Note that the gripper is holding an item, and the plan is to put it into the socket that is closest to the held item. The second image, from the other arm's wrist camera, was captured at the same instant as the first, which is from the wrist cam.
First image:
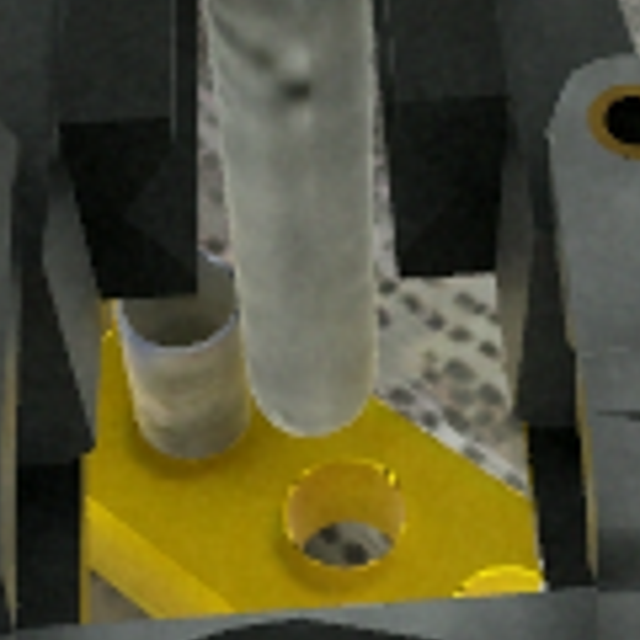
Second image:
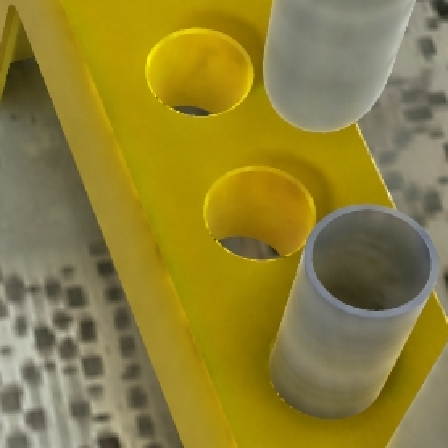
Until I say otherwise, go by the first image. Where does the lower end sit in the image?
(314, 400)

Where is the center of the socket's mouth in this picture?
(345, 511)

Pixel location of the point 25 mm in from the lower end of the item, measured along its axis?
(304, 258)

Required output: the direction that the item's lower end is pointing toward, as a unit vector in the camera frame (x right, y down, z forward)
[0.02, 0.78, 0.62]

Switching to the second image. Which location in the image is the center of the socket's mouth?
(259, 213)

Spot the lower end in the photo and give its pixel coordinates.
(318, 93)

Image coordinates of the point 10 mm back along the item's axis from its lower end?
(331, 45)

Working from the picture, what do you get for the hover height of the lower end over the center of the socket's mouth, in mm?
28

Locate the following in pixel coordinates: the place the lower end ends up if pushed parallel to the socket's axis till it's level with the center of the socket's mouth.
(278, 222)

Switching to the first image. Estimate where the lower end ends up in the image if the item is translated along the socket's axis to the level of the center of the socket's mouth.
(321, 513)

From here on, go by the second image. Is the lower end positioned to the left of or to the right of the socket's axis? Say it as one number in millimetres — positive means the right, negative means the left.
3

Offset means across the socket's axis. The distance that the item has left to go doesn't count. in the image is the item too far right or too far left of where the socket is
too far right

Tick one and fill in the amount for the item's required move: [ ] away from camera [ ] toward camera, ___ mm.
Away from camera, 1 mm

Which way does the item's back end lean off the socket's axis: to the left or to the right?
Left

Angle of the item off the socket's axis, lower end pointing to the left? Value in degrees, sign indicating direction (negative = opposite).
-2

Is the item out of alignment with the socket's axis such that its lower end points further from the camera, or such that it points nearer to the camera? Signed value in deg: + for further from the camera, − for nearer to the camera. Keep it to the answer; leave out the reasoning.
7

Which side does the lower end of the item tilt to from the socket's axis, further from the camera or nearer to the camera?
Further
